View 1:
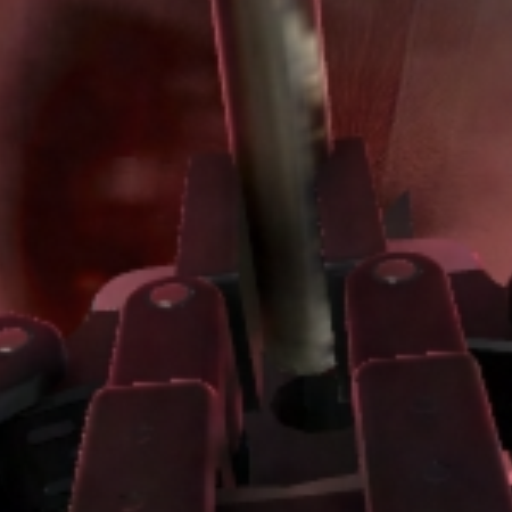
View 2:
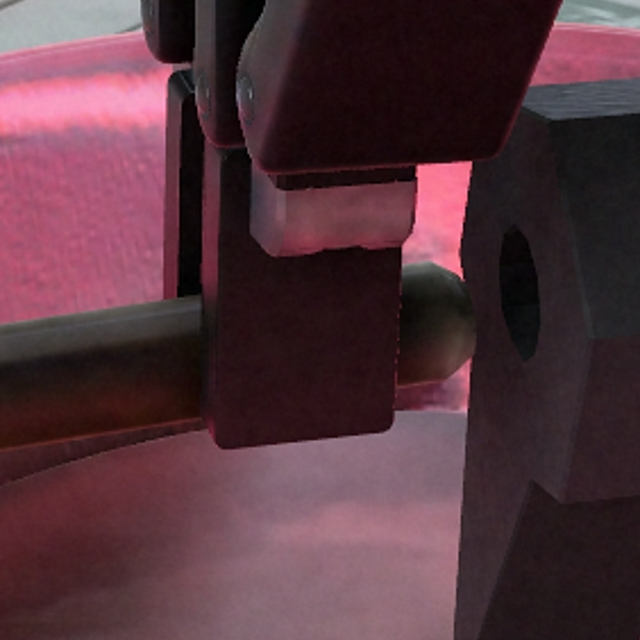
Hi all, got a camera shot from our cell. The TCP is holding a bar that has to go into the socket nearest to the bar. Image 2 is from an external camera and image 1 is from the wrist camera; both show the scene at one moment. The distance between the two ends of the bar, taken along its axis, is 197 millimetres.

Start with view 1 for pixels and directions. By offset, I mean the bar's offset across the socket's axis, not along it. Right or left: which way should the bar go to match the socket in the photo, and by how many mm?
Right, 2 mm

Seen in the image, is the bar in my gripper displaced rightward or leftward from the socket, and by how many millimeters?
Leftward, 2 mm

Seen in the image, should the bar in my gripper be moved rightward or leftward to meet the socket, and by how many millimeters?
Rightward, 2 mm

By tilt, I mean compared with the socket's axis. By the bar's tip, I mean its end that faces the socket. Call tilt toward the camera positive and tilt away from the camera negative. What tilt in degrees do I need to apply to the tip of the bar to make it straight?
-3°

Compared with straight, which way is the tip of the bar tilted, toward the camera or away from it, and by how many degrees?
Toward the camera, 3°

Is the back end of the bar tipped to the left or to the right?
left

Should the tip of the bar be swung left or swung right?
It should be swung left.

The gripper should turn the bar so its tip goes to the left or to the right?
So the tip goes to the left.

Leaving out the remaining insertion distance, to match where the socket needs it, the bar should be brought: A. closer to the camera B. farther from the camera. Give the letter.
A

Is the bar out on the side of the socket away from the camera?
Yes
